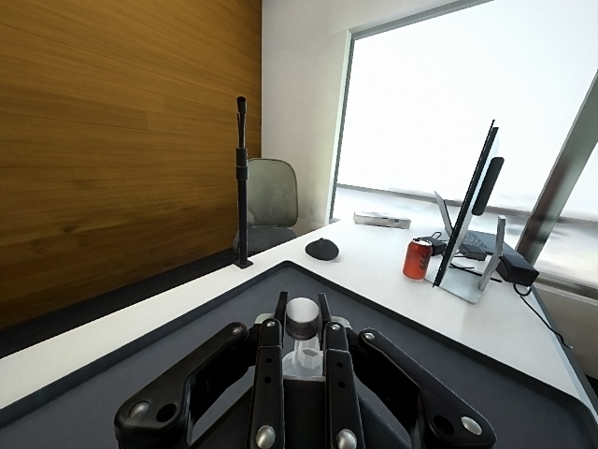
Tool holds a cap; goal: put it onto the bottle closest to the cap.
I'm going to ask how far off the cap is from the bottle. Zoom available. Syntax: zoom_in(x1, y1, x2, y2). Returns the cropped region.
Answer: zoom_in(220, 270, 340, 390)
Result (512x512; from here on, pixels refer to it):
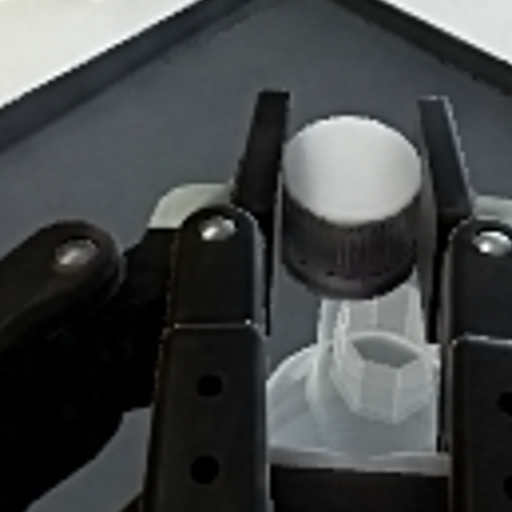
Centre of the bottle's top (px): (388, 323)
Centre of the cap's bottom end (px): (346, 236)
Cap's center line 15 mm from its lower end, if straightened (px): (352, 169)
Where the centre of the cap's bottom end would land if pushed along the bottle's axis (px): (336, 350)
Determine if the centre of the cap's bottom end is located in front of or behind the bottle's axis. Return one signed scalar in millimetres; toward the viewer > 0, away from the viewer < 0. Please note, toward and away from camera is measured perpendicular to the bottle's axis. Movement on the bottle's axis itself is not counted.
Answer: 7
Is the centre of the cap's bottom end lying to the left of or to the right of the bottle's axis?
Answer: Left
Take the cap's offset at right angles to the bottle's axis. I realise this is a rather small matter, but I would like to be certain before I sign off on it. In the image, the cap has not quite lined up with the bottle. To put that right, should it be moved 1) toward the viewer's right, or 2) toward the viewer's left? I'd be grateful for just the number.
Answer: 1
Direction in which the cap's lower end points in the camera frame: [-0.05, 0.94, 0.34]
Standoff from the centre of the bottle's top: 28 mm
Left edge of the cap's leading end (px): (272, 226)
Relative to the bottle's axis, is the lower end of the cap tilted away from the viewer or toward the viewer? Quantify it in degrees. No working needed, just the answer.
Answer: Away, 1°
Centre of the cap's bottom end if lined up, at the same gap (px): (401, 212)
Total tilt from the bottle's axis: 1°
